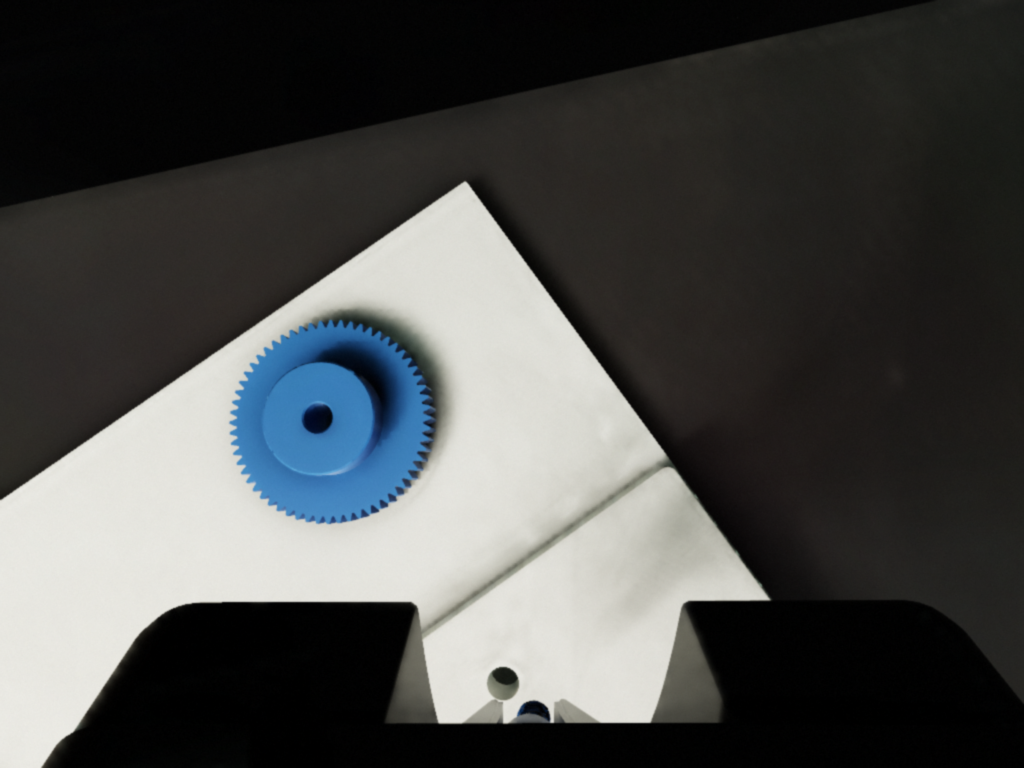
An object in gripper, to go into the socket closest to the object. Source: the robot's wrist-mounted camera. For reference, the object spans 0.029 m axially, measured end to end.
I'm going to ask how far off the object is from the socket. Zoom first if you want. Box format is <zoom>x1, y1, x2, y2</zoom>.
<zoom>470, 598, 640, 768</zoom>
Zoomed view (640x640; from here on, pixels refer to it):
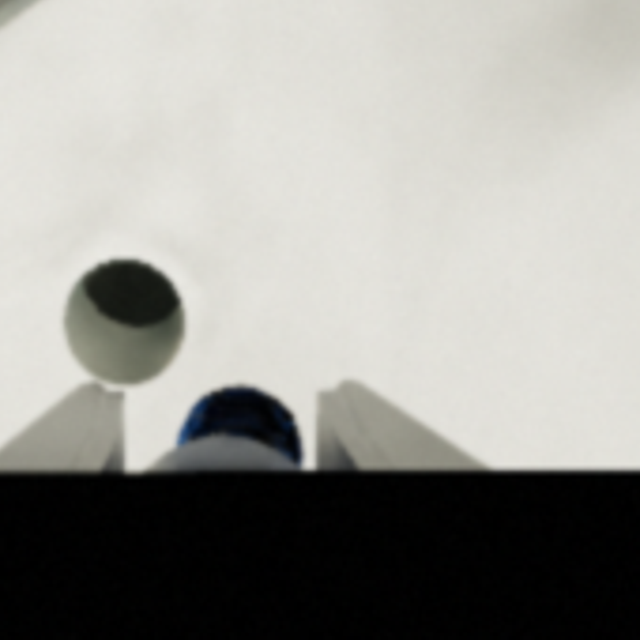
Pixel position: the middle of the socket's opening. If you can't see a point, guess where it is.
x=124, y=321
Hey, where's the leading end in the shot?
x=240, y=450
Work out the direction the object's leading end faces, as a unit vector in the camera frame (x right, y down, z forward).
[0.07, 0.19, 0.98]
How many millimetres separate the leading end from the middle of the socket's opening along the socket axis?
27 mm
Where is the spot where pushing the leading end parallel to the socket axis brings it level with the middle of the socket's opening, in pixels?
x=247, y=325
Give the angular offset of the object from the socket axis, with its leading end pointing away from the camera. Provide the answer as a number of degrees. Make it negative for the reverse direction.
3
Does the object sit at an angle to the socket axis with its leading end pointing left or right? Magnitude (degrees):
Right, 2°
